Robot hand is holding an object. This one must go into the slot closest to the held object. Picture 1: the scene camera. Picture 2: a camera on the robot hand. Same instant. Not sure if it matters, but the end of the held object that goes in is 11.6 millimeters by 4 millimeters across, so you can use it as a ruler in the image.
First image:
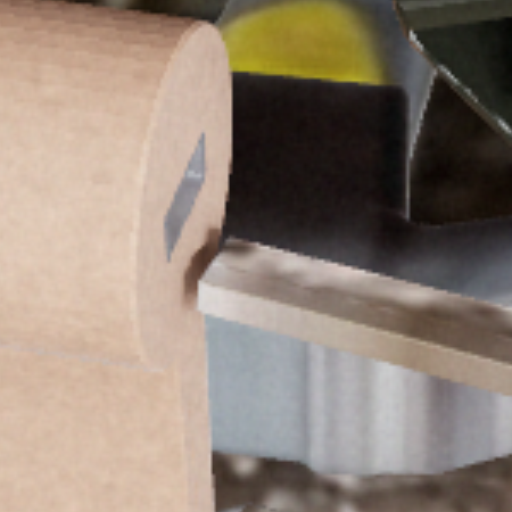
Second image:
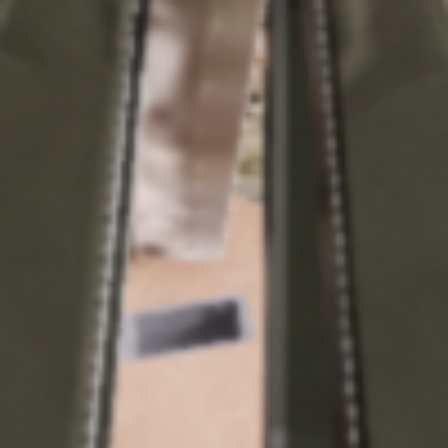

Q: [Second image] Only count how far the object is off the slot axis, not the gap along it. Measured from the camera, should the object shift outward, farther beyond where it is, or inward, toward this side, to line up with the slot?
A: Inward

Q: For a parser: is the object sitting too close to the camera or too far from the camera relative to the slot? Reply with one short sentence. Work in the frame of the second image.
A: It is too far from the camera.

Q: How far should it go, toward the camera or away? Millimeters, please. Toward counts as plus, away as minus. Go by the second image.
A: +9.7 mm

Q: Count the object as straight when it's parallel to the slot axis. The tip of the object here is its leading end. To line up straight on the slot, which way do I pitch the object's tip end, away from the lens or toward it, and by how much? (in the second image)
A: Away from the lens, 3°

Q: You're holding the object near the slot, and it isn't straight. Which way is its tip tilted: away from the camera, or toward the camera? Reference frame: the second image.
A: toward

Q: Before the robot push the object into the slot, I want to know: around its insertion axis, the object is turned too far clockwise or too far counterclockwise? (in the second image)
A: Too far clockwise

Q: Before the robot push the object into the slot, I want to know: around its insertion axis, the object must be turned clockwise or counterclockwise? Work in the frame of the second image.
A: Counterclockwise

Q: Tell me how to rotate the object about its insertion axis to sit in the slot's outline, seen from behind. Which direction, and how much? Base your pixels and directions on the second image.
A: Counterclockwise, 12 degrees

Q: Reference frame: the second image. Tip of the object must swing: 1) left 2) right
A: 2

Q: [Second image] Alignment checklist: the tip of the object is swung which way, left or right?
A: left

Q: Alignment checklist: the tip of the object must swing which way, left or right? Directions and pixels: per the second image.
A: right
